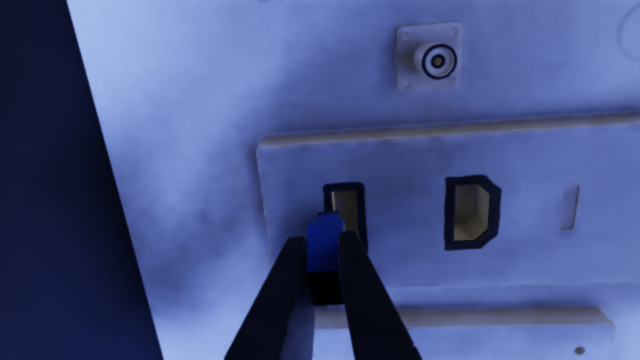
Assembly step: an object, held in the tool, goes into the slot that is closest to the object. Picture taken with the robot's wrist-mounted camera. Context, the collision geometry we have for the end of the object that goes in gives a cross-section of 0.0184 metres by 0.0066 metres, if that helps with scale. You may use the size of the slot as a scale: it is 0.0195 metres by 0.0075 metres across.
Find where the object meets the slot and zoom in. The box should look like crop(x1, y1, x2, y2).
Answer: crop(250, 160, 420, 330)
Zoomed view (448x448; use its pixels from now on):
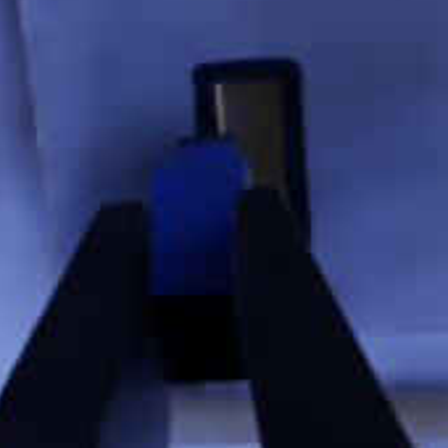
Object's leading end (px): [217, 208]
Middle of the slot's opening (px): [252, 159]
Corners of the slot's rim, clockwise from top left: [213, 82], [280, 79], [289, 232], [225, 234]
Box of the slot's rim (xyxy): [213, 79, 289, 234]
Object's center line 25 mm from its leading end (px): [205, 334]
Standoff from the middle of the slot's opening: 3.2 mm
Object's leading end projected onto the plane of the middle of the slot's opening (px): [219, 195]
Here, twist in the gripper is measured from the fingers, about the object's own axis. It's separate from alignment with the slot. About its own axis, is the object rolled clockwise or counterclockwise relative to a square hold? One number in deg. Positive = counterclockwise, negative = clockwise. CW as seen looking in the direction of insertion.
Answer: -1
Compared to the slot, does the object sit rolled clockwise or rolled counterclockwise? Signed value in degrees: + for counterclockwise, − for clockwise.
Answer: 3
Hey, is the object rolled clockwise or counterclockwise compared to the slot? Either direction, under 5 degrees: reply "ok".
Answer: ok
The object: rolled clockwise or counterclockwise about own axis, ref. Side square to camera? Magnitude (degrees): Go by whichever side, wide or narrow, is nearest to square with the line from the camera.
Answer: Counterclockwise, 12 degrees
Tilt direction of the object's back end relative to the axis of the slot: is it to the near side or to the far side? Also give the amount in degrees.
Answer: Near side, 1 degree
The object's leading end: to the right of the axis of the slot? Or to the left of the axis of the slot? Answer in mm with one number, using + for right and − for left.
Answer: -3.6
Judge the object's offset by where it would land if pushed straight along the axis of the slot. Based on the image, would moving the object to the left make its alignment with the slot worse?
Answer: Yes
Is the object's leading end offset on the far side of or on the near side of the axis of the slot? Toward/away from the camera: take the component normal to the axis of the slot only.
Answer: Far side
